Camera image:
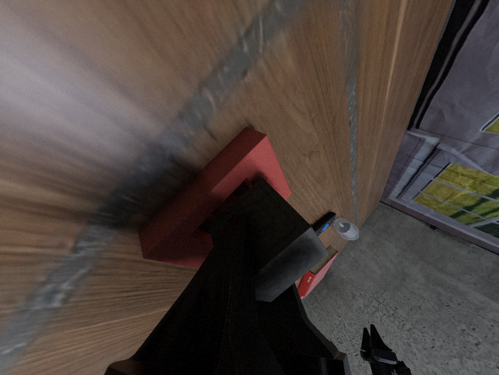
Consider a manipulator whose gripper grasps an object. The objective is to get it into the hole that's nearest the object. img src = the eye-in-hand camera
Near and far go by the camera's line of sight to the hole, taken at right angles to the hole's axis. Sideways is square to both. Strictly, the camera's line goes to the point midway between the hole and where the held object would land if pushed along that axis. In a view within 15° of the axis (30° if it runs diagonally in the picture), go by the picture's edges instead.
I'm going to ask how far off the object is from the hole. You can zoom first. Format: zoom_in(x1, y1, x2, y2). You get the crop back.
zoom_in(100, 110, 330, 340)
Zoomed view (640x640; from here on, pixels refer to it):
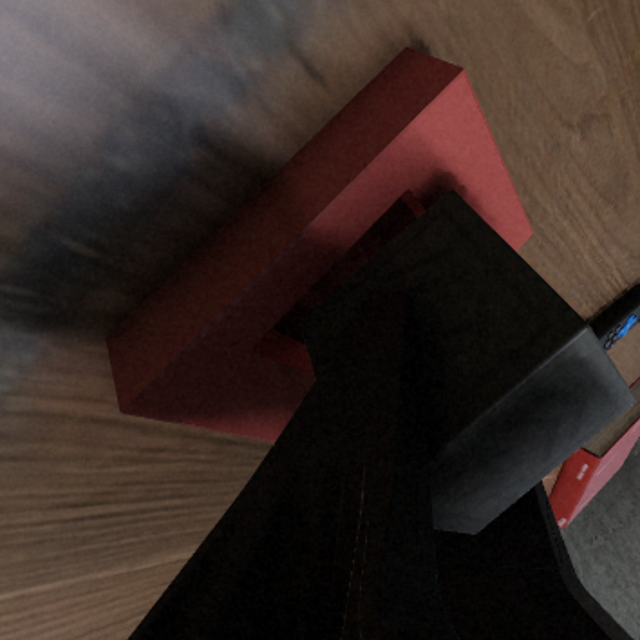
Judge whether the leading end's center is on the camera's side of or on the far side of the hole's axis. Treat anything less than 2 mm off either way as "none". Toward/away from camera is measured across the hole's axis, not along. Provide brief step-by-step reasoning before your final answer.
Leading end at (421, 295), hole at (380, 304)
Gap along the axis ≈ 9.3 mm
Pushed straight in, it lands at (404, 278)
Its miss has a component of 2.3 px towards the camera
Scale that way ≈ 1.83 px/mm
Offset = 2.3 / 1.83 = 1.3 mm
=> none
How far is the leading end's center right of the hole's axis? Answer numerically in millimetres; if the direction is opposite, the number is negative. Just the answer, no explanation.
+11.2
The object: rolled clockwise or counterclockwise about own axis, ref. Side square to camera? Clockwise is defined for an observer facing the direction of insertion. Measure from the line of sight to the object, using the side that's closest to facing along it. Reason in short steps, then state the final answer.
Across its leading end, its midline runs from (354, 353) to (489, 236)
Square to the camera, that would run from (345, 346) to (495, 246)
So it's rolled about 11° counterclockwise
=> Counterclockwise
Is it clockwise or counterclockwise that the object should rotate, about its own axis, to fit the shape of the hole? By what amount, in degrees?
Clockwise, 3 degrees
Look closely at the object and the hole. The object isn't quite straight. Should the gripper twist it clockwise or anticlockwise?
clockwise
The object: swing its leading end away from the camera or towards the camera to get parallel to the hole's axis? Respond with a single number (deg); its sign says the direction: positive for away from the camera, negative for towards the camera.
-6
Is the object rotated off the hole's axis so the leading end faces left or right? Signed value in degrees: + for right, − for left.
+10
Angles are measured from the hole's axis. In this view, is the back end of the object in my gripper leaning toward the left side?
Yes
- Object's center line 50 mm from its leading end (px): (516, 442)
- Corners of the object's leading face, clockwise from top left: (296, 321), (451, 186), (519, 274), (398, 377)
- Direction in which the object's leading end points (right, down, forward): [-0.42, -0.52, 0.74]
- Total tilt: 12 degrees
